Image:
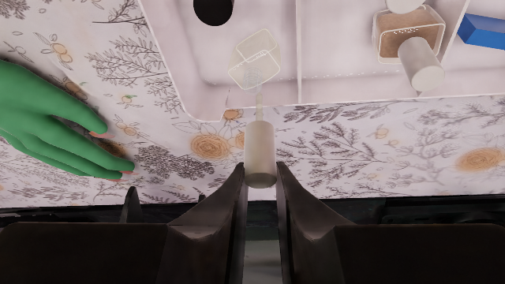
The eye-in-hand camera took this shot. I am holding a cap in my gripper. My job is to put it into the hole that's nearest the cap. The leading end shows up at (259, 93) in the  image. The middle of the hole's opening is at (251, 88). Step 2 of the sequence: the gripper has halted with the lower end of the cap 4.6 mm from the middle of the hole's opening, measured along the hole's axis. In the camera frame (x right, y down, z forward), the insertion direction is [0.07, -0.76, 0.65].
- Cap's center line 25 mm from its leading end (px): (259, 127)
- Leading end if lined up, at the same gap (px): (251, 93)
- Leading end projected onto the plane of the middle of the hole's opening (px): (259, 88)
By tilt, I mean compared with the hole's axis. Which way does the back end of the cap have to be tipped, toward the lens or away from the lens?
Toward the lens
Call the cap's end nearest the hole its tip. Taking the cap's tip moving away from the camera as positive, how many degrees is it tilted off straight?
-3.3°
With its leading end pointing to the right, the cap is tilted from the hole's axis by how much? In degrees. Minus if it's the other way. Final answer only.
-3.8
